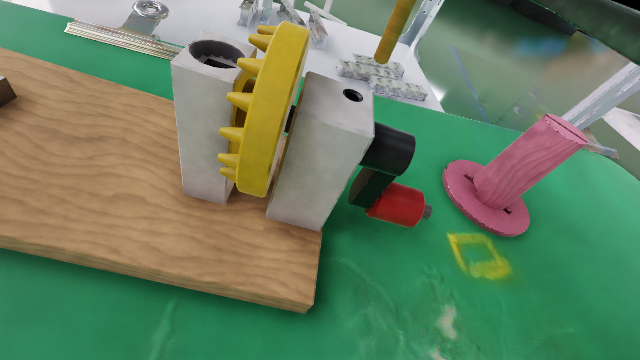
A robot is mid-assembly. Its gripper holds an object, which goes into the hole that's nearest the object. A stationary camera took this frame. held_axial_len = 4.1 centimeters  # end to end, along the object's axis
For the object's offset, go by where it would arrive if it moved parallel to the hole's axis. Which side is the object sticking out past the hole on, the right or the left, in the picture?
right

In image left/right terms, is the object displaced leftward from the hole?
No
